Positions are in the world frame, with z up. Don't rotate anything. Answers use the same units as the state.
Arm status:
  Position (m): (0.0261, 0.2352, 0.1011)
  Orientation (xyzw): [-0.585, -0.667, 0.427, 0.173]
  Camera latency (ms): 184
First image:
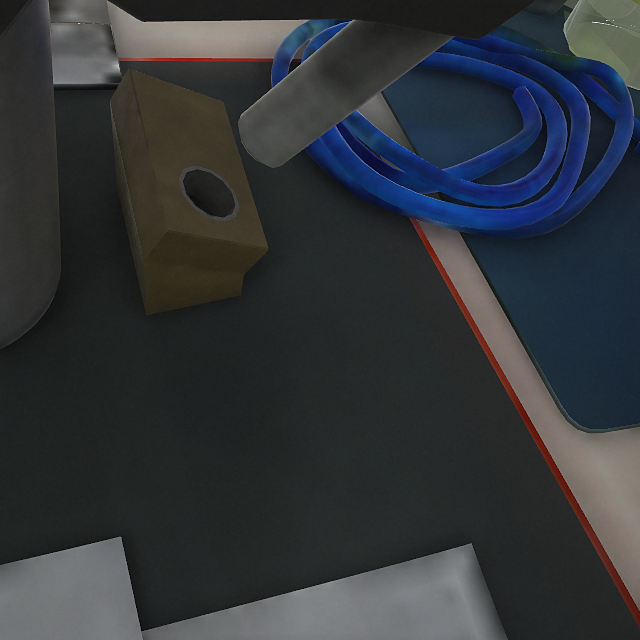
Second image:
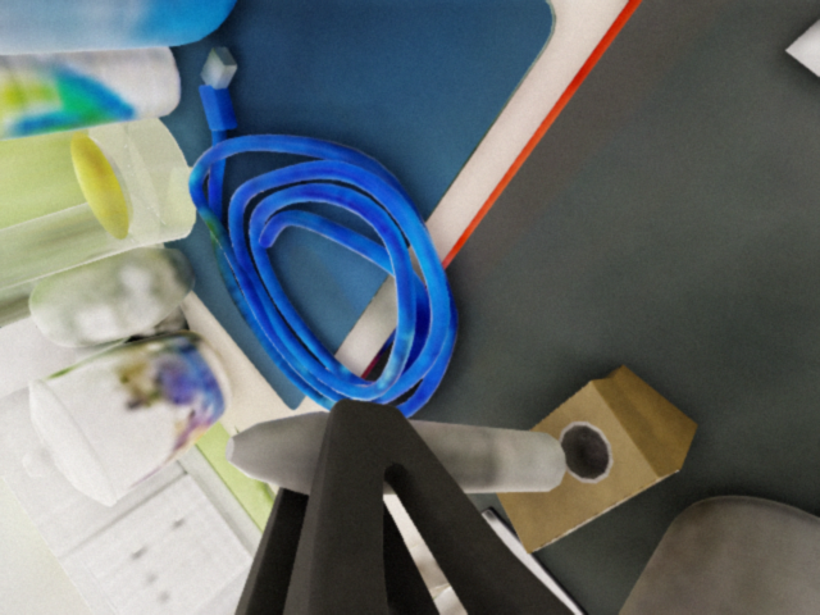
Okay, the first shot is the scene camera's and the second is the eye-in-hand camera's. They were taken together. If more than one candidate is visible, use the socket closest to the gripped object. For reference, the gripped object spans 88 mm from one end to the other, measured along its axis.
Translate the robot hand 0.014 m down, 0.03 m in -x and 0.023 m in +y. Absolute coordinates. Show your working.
Now at (0.0261, 0.2352, 0.1011)
Move by (-0.0300, 0.0230, -0.0140)
x: 0.0261 - 0.0300 = -0.0039
y: 0.2352 + 0.0230 = 0.2582
z: 0.1011 - 0.0140 = 0.0871
=> (-0.0039, 0.2582, 0.0871)
